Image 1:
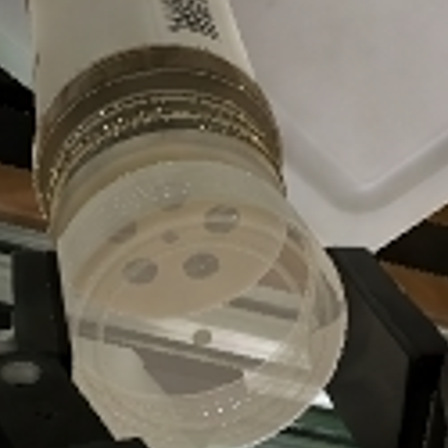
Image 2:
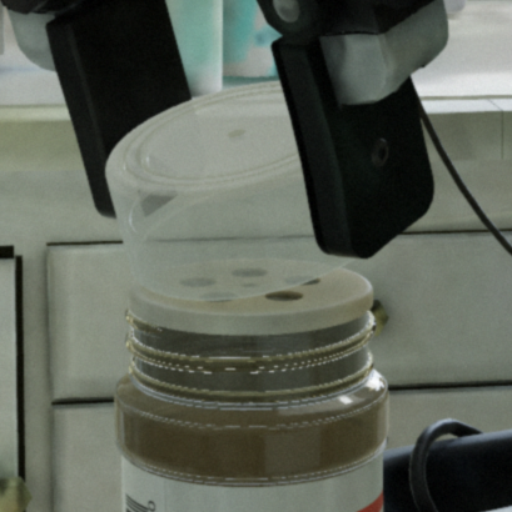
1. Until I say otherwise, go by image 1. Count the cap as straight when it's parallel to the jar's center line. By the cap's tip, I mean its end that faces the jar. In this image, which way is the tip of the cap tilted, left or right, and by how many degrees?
Left, 5 degrees
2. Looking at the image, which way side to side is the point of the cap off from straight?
Left
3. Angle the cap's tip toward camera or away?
toward
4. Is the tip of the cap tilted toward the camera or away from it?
away
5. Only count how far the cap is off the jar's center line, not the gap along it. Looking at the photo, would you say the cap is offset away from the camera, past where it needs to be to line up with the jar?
Yes
